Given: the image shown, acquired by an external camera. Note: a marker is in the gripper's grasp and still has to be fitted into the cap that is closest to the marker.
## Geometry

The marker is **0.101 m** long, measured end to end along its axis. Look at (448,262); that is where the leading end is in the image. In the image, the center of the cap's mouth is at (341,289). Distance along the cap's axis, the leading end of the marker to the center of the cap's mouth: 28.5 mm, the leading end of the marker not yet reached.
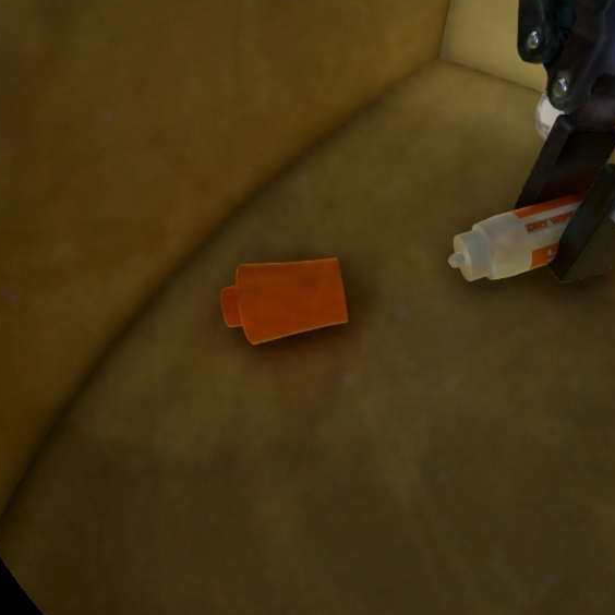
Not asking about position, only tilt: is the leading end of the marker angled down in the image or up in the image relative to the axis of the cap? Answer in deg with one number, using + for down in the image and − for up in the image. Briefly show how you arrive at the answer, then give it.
Leading end at (448,262)
30 mm back along its center line: (546,232)
If it were straight, that would be at (545,246)
The difference has a component of 13.0 px up in the image
At about 3.45 px/mm, that's 13.0 / 3.45 = 3.8 mm
Its tail end leans asin(3.8 / 30) = 7° that way, so its leading end points down in the image
Answer: 7

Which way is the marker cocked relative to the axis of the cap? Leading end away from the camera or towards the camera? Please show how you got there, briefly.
Leading end at (448,262)
30 mm back along its center line: (546,232)
If it were straight, that would be at (545,246)
The difference has a component of 4.9 px towards the camera
At about 1.9 px/mm, that's 4.9 / 1.9 = 2.6 mm
Its tail end leans asin(2.6 / 30) = 5° that way, so its leading end points away from the camera
Answer: Away
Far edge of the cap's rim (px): (339,289)
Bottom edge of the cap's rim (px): (346,318)
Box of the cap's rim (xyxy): [336, 261, 347, 318]
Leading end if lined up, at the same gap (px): (452,271)
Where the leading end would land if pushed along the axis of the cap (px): (339,280)
